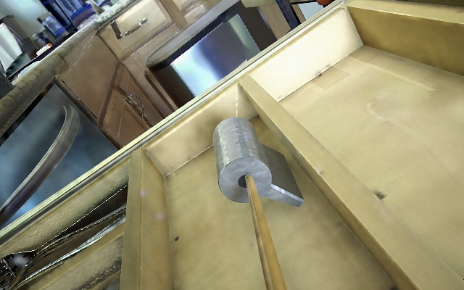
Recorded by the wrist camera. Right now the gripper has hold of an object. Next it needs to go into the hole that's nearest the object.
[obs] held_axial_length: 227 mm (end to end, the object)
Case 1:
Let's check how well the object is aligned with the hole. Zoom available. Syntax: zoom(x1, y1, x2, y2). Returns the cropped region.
zoom(210, 130, 310, 230)
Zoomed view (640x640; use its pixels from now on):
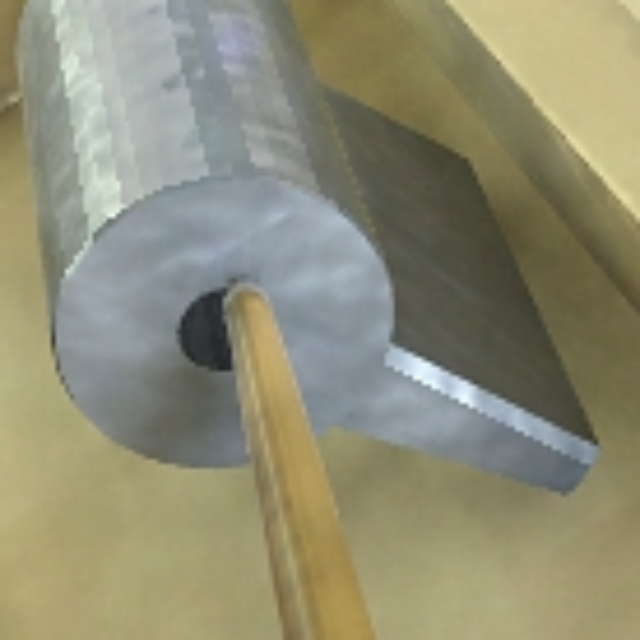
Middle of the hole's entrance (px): (225, 330)
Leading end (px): (245, 301)
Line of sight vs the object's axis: 32.2°
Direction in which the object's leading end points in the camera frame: [-0.09, -0.45, 0.89]
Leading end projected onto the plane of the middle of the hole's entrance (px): (240, 282)
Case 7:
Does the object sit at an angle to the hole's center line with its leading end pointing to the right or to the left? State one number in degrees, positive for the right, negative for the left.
0.5
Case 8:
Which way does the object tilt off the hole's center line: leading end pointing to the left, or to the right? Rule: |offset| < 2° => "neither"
neither
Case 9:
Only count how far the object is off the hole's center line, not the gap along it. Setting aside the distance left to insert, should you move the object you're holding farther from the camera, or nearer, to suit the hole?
Farther
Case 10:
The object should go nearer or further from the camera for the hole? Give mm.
Further, 4 mm.
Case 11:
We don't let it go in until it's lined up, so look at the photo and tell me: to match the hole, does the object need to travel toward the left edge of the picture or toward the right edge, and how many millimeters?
Toward the left edge, 2 mm
